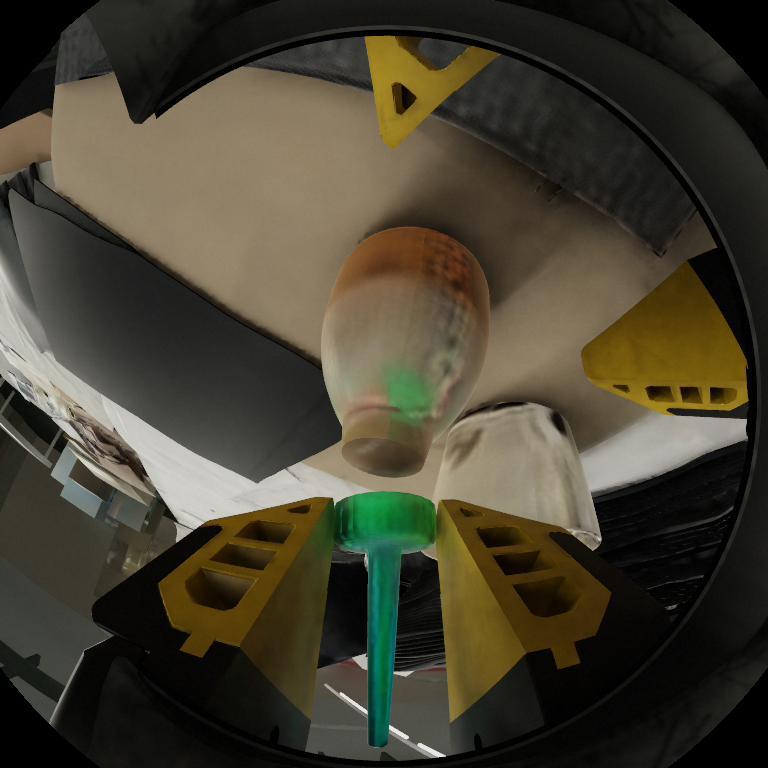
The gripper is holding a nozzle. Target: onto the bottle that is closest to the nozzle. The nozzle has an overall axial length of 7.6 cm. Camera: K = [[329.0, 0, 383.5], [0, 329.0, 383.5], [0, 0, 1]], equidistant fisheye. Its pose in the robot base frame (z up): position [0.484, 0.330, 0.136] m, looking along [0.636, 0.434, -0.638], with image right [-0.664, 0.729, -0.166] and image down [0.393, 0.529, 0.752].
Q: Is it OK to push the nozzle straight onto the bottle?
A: Not yet. Tilt the nozzle's tail end 10° to the left, pivoting on its leading end. Move the nozzle 3.5 mm to the left and 15.1 mm toward the viewer. Then push it straight on.
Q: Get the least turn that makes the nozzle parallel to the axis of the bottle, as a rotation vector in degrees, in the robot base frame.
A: [7, 7, 0]
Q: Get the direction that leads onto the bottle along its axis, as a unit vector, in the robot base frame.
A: [0.00, 0.00, -1.00]
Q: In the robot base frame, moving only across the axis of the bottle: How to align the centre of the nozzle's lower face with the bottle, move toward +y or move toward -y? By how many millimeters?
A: -y, 12.1 mm
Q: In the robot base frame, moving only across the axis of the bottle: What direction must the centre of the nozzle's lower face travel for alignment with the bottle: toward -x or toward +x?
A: -x
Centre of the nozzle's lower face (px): x=384, y=508
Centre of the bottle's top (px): x=382, y=459
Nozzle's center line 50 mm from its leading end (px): x=385, y=668
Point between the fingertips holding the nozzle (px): x=385, y=513
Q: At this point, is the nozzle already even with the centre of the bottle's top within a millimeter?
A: No
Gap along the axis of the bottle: 9.4 mm
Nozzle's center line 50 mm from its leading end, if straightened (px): x=354, y=665
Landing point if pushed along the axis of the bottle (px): x=389, y=482
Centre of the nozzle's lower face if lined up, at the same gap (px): x=376, y=489
